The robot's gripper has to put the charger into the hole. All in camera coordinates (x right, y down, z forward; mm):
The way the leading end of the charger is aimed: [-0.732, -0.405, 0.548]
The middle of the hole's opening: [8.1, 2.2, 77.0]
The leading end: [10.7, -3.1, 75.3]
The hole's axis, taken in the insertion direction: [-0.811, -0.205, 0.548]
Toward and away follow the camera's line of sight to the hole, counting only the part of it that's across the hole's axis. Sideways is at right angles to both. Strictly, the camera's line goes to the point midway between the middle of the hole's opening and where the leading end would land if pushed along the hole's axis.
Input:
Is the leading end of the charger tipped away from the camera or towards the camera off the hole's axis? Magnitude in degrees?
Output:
away, 1.4 degrees

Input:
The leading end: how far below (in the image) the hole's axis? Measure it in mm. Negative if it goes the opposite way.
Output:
-6

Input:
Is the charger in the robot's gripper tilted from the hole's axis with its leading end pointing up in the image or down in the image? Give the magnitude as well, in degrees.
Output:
up, 12.3 degrees
